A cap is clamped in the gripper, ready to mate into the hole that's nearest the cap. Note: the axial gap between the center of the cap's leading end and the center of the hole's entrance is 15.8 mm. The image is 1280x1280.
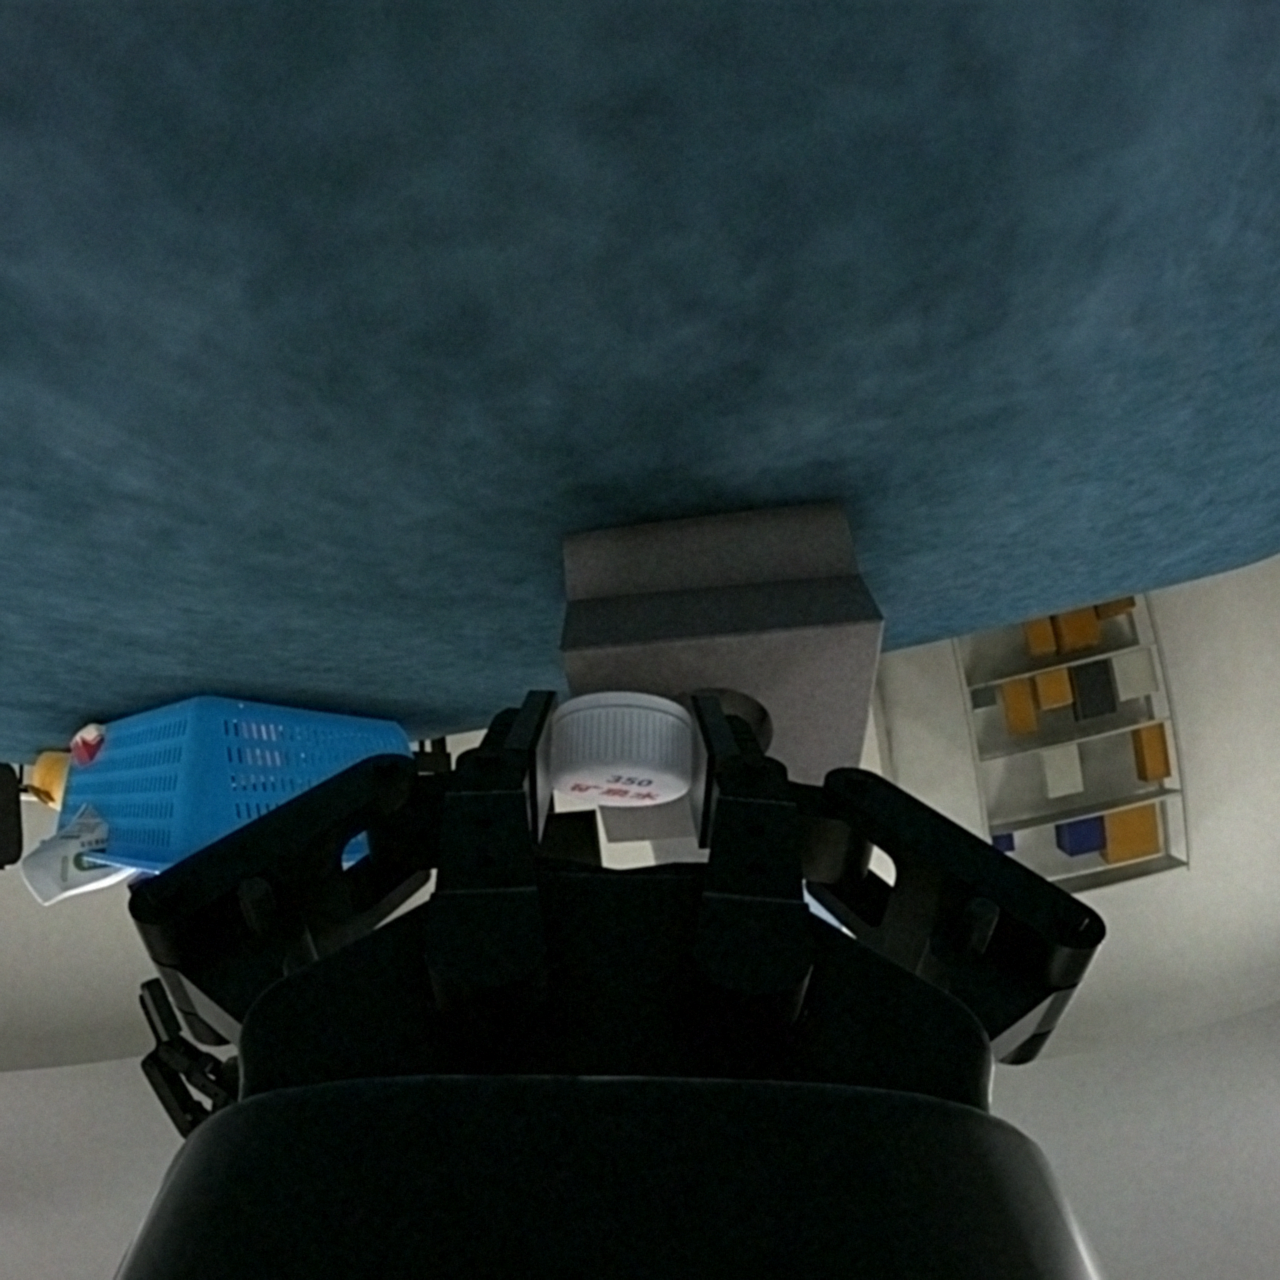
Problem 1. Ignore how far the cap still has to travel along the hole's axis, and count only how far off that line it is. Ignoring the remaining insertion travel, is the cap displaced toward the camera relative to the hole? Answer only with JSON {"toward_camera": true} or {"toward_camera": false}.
{"toward_camera": true}
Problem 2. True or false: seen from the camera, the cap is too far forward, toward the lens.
True
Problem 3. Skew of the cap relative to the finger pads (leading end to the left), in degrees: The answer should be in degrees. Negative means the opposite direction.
0.2
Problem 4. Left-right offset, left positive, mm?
21.5 mm
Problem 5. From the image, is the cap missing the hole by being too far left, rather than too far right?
Yes
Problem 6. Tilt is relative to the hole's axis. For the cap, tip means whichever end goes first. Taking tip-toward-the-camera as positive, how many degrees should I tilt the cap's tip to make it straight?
-22.7 degrees
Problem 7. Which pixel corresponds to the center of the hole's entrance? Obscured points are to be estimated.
(706, 738)
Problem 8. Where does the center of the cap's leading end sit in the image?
(622, 721)
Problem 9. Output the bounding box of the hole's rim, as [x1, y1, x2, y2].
[638, 687, 773, 782]
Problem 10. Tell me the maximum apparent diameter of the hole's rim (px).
136 px
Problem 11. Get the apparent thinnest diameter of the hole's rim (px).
95 px
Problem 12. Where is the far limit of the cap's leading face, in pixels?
(628, 745)
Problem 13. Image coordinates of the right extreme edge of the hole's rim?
(773, 734)
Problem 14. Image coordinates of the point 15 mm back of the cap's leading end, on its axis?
(620, 780)
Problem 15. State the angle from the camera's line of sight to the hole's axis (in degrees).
46.0°
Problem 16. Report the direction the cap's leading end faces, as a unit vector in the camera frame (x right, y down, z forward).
[0.01, -0.86, 0.51]
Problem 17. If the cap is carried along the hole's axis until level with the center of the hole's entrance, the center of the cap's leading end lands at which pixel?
(623, 678)
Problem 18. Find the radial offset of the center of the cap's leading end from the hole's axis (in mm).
32.3 mm
